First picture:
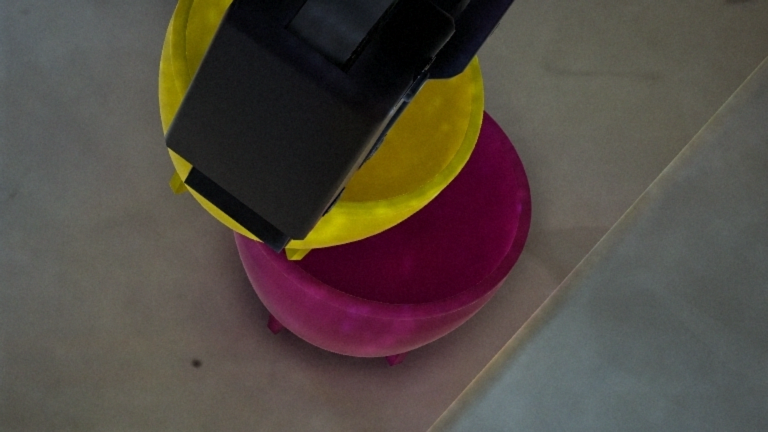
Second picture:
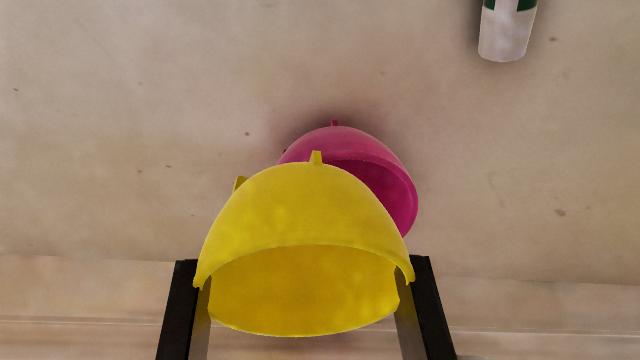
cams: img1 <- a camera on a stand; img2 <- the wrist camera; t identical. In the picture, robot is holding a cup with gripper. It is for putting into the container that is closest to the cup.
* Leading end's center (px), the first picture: [270, 155]
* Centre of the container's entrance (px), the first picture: [385, 183]
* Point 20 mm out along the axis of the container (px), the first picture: [409, 124]
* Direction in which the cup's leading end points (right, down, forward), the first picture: [-0.36, 0.45, 0.82]
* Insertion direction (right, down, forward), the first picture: [-0.22, 0.54, 0.81]
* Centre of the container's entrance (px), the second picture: [340, 217]
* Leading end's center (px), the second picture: [301, 197]
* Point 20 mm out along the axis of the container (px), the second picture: [347, 259]
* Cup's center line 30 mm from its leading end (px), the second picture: [305, 283]
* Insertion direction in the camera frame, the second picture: [-0.07, -0.64, 0.77]
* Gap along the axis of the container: 10 mm
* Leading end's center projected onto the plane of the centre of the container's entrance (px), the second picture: [300, 178]
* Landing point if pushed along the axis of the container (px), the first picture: [260, 184]
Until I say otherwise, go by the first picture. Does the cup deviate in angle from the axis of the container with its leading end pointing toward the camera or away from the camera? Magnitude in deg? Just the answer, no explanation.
Away, 3°
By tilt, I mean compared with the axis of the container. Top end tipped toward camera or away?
toward
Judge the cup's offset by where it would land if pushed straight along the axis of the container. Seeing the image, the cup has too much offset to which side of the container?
The left
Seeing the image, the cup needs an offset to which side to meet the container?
The right
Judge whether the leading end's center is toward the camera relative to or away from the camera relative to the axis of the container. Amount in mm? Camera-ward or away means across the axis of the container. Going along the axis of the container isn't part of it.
Toward, 10 mm
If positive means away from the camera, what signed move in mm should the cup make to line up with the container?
+10 mm
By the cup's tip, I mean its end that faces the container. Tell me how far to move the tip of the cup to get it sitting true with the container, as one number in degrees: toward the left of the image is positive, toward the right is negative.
-9°
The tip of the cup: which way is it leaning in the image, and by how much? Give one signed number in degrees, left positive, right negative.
9°
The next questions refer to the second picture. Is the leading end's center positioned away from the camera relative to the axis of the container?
No
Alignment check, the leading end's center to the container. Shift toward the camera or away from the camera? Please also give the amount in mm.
Away, 21 mm
